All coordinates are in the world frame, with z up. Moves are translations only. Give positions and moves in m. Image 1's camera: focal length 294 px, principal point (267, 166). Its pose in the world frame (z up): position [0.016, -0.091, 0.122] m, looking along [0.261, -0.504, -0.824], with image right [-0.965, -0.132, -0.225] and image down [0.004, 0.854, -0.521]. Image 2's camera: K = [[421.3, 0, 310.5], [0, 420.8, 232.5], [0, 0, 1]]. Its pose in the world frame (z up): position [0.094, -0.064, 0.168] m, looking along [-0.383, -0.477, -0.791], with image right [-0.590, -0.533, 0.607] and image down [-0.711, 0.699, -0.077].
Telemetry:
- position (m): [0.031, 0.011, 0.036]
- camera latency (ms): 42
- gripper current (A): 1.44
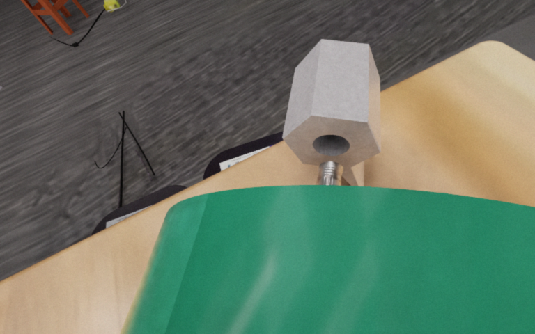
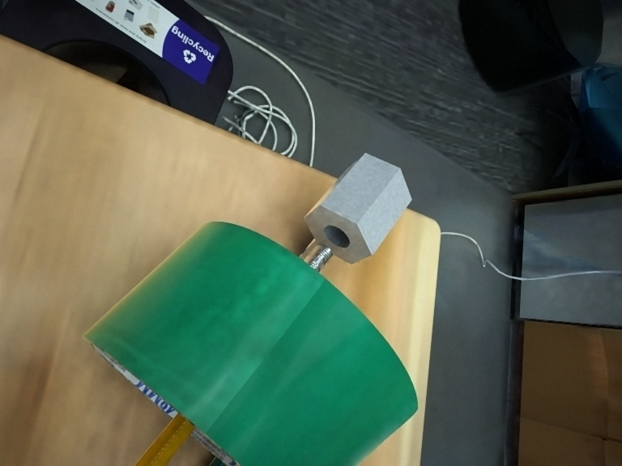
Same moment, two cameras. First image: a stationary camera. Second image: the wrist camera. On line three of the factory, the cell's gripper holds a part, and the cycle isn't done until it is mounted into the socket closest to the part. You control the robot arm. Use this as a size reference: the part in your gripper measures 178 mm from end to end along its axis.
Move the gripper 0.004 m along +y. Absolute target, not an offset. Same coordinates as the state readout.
[0.031, 0.015, 0.036]
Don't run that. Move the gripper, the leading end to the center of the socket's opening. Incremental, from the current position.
[0.000, -0.008, 0.002]
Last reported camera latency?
42 ms
